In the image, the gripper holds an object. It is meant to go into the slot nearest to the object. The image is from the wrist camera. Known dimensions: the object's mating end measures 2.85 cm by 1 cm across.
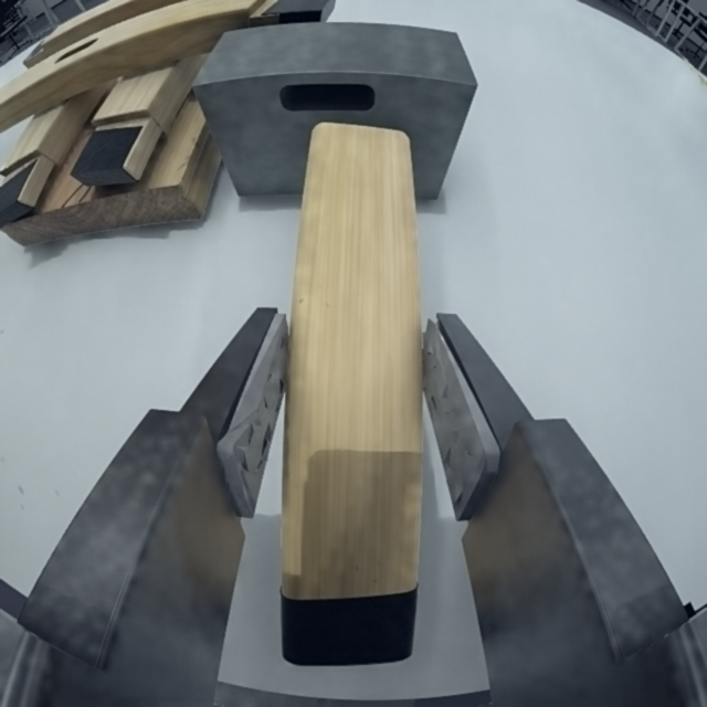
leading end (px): (360,135)
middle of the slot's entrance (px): (327,97)
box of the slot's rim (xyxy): [279, 83, 375, 111]
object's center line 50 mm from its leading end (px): (357,284)
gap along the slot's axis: 13.9 mm
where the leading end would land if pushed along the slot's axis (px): (361,109)
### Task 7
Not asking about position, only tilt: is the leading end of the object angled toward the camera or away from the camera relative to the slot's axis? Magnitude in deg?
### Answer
away, 1°
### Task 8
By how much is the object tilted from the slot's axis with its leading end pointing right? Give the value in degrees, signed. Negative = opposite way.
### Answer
0
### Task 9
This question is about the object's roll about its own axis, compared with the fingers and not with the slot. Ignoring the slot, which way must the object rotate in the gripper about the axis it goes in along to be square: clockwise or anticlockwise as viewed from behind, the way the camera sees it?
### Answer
anticlockwise
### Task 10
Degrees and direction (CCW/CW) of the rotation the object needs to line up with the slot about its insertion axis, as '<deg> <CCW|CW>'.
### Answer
6 CCW
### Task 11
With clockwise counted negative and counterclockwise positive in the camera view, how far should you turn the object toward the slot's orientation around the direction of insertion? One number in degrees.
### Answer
+6°
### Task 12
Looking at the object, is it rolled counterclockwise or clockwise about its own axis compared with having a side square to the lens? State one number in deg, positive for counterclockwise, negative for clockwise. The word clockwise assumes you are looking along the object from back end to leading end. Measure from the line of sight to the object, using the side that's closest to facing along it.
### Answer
-7
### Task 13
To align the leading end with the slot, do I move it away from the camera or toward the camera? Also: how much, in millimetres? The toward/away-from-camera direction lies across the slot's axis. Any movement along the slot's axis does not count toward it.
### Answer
toward, 4.1 mm
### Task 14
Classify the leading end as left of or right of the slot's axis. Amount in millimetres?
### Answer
right, 11.1 mm
